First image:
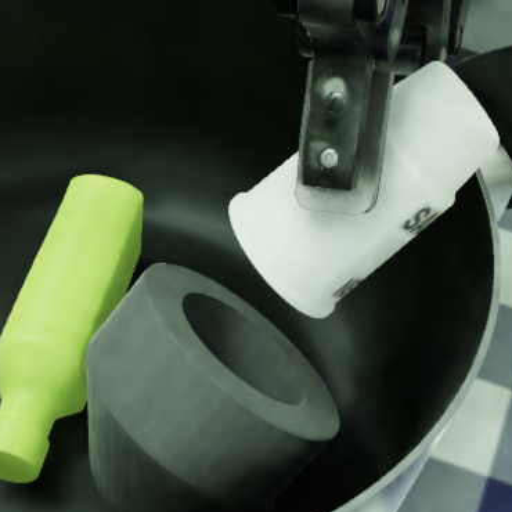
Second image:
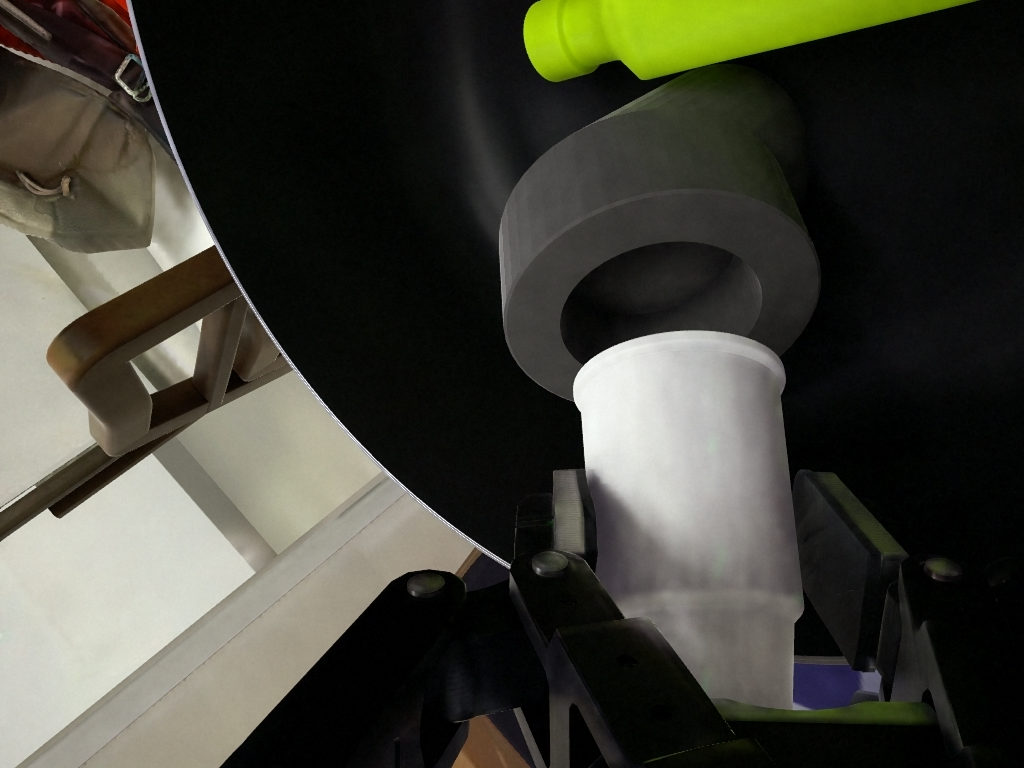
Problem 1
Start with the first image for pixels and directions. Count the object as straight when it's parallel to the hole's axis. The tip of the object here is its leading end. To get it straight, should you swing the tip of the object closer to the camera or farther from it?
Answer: closer
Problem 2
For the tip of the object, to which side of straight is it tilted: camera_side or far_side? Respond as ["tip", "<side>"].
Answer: ["tip", "far_side"]
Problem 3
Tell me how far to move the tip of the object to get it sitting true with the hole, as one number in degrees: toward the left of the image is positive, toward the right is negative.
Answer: -10°
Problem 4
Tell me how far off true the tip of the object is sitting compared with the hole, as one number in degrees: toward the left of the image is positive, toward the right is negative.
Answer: 10°
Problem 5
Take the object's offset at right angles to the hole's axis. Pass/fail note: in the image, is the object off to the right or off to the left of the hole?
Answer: Off to the left
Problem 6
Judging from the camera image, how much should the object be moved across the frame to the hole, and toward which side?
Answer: 10.1 mm toward the right
